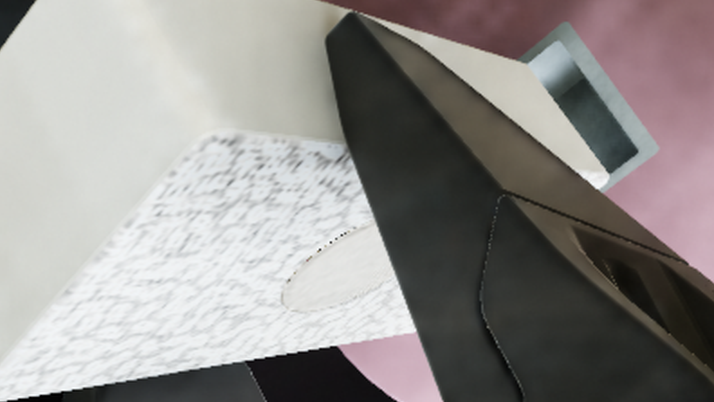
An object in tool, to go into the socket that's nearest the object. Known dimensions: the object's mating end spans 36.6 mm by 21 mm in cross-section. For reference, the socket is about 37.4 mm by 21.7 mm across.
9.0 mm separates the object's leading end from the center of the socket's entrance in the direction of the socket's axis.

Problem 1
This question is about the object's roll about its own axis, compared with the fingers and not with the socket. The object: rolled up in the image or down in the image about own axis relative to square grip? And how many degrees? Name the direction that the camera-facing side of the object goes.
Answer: 1.5 degrees up
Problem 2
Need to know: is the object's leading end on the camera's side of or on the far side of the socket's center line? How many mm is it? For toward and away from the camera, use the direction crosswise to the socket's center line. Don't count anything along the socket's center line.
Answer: 1 mm to the camera's side
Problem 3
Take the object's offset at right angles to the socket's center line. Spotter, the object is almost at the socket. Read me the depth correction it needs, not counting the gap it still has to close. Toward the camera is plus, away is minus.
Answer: -1 mm
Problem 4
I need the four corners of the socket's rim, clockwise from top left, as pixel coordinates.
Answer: [384, 180], [559, 37], [639, 152], [454, 291]
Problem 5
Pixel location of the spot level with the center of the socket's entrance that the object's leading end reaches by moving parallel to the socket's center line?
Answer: [509, 200]
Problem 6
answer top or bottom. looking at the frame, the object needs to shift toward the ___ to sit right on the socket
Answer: top
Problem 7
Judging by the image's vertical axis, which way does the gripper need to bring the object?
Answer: Up
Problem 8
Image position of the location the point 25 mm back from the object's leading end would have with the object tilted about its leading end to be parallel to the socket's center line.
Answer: [399, 196]
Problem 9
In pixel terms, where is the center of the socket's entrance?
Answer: [506, 167]
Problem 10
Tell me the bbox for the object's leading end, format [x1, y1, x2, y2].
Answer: [372, 63, 614, 329]
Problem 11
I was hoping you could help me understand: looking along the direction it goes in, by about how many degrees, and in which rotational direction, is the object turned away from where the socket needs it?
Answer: 2.7° counterclockwise
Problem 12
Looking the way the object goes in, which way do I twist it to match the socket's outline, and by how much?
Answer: Clockwise, 2.7°
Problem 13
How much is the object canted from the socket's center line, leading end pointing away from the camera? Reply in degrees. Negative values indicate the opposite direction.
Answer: -7.5
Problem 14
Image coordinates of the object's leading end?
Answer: [485, 199]
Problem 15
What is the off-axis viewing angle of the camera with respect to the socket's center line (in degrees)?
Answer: 23.4
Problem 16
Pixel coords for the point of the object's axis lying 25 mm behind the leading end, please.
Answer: [377, 194]
